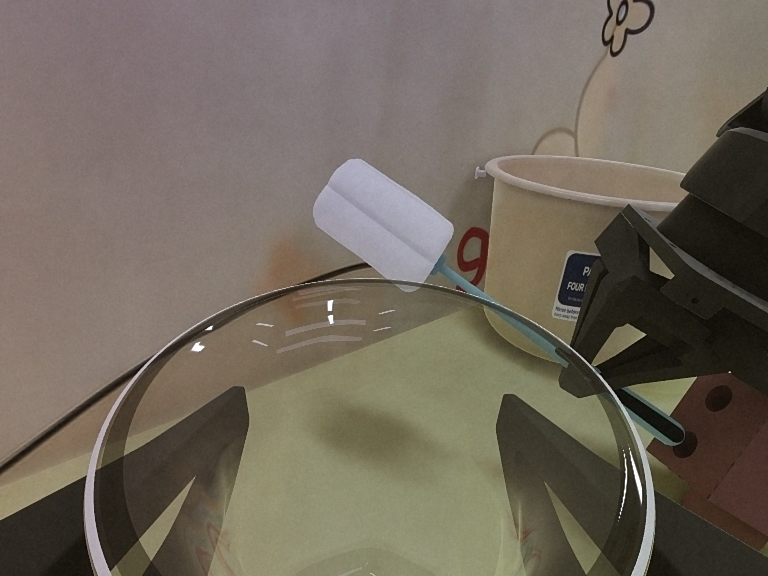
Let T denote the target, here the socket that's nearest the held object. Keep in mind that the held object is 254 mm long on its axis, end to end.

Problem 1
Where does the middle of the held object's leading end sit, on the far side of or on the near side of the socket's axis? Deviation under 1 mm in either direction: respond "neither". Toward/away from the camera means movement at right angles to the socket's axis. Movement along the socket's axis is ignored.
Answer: near side

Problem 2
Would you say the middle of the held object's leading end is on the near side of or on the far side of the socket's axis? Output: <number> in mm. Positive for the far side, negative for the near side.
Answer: -4.4

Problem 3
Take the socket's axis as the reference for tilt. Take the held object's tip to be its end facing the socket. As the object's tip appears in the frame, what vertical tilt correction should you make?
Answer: Tip tilted up

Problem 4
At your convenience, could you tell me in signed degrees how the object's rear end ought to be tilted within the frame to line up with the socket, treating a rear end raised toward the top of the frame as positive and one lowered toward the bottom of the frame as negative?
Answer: -4°

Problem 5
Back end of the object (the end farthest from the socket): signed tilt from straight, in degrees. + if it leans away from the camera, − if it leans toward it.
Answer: -2°

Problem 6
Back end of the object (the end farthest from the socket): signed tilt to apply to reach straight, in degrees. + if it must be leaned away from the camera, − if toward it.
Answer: 2°
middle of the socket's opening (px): (684, 444)
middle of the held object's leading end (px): (679, 439)
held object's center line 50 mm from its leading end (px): (611, 390)
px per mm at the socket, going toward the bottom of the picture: 1.7
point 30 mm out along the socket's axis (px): (641, 418)
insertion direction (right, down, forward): [0.85, 0.52, -0.03]
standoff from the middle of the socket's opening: 7.8 mm
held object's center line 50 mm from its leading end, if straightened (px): (606, 395)
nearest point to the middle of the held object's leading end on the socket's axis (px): (673, 437)
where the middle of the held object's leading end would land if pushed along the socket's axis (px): (691, 446)
